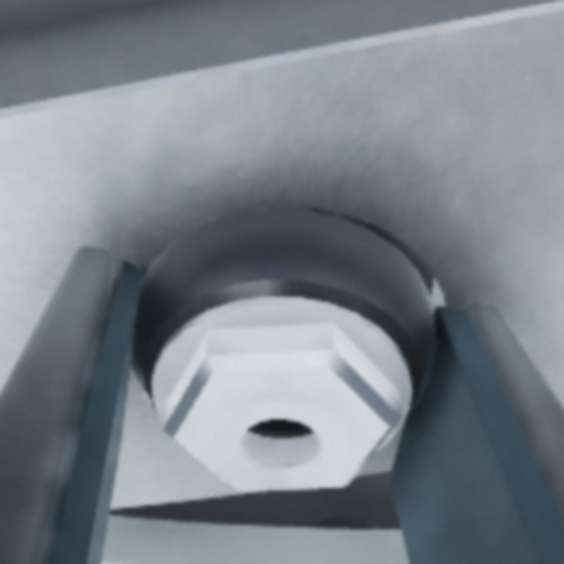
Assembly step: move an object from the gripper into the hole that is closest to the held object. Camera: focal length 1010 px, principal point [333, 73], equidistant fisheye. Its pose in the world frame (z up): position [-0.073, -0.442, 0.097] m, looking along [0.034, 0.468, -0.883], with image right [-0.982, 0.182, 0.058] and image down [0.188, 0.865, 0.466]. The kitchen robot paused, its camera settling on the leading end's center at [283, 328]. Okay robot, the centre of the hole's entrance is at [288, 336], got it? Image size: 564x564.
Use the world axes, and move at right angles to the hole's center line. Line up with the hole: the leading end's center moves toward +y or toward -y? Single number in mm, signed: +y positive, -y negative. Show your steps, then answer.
Move to the right ≈ 0.5 mm, along [-0.98, 0.19, 0.00]
Move away from the viewer ≈ 4.8 mm, along [0.19, 0.98, 0.00]
y: 0.5 × 0.19 + 4.8 × 0.98 = 4.8 mm
Final answer: 4.8

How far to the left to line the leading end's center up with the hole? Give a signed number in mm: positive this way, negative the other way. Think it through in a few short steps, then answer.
Leading end at [283, 328], hole at [288, 336]
Gap along the axis ≈ 4.0 mm
Pushed straight in, it lands at [282, 302]
Its miss has a component of 5.0 px to the left
Scale that way ≈ 9.68 px/mm
Offset = 5.0 / 9.68 = 0.5 mm
Final answer: -0.5

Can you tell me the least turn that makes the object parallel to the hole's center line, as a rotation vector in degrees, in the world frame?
[1, -2, 0]

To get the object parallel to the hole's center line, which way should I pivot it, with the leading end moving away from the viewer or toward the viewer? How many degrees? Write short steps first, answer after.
Leading end at [283, 328]
10 mm back along its center line: [281, 402]
If it were straight, that would be at [285, 400]
The difference has a component of 1.7 px away from the viewer
At about 7.44 px/mm, that's 1.7 / 7.44 = 0.2 mm
Its rear end leans asin(0.2 / 10) = 1° that way, so its leading end points toward the viewer
Final answer: 1 degree away

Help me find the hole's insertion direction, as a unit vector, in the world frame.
[0.00, 0.00, -1.00]

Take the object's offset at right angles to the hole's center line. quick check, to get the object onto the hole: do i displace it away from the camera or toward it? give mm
away from the camera, 4.8 mm

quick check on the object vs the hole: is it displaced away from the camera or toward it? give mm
toward the camera, 4.8 mm

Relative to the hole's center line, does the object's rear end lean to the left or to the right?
left

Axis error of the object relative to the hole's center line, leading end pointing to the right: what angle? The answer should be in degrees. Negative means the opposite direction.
2

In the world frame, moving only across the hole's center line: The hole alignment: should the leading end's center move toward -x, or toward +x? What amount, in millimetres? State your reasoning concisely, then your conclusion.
Move to the right ≈ 0.5 mm, along [-0.98, 0.19, 0.00]
Move away from the viewer ≈ 4.8 mm, along [0.19, 0.98, 0.00]
x: 0.5 × -0.98 + 4.8 × 0.19 = 0.4 mm
Final answer: 0.4 mm +x

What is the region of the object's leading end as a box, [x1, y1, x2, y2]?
[134, 210, 432, 425]

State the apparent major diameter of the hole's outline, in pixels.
317

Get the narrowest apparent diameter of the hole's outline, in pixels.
232

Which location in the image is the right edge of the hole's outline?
[446, 329]

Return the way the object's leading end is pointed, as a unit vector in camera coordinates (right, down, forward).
[-0.02, -0.49, 0.87]

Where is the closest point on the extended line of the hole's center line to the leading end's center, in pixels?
[289, 362]

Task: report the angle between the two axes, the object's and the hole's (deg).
3
